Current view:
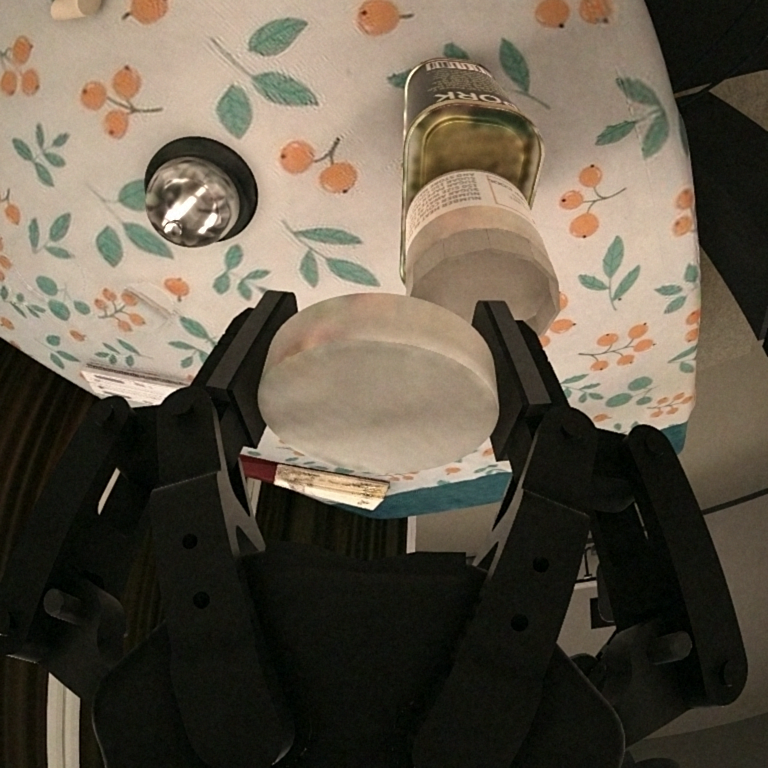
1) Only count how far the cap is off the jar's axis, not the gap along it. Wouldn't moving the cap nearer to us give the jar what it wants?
No
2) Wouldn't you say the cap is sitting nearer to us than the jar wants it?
Yes
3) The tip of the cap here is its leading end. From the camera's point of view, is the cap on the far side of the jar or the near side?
The near side
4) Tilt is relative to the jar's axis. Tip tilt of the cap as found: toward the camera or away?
As found, the tip is tilted 4° away from the camera.
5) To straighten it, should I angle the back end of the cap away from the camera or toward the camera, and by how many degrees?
Away from the camera, 4 degrees
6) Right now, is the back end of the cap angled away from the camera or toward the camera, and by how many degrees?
Toward the camera, 4 degrees
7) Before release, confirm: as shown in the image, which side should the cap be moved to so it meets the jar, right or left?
Right
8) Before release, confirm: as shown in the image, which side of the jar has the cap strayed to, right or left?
Left
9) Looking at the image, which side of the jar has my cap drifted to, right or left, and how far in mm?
Left, 29.1 mm
